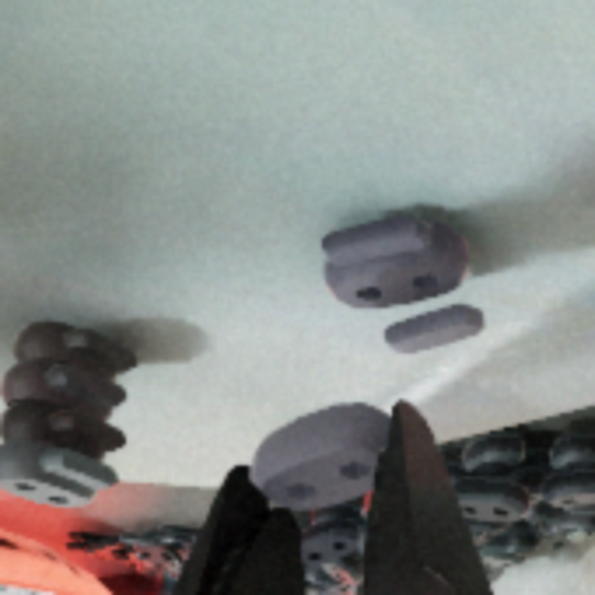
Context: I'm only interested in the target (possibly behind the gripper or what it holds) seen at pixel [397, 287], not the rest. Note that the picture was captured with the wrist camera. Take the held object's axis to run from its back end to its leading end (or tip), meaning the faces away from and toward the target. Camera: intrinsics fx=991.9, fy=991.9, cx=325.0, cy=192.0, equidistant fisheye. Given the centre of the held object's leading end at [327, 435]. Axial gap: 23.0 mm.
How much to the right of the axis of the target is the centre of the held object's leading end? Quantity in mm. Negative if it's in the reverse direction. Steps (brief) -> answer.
Leading end at [327, 435], target at [397, 287]
Gap along the axis ≈ 23.0 mm
Pushed straight on, it lands at [325, 285]
Its miss has a component of 72.1 px left
Scale that way ≈ 6.83 px/mm
Offset = 72.1 / 6.83 = 10.6 mm
Answer: -10.6
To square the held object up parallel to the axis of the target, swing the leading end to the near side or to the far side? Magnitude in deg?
near side, 14°
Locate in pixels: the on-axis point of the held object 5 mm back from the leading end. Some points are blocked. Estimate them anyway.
[327, 467]
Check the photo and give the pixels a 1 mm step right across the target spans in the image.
6.8
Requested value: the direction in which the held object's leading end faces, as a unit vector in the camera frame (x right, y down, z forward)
[0.00, -0.69, 0.72]
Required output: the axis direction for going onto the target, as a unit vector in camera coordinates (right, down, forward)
[-0.01, -0.85, 0.53]
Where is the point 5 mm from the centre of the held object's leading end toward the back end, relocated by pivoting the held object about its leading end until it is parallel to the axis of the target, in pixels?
[327, 470]
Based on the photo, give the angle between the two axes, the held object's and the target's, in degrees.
14°
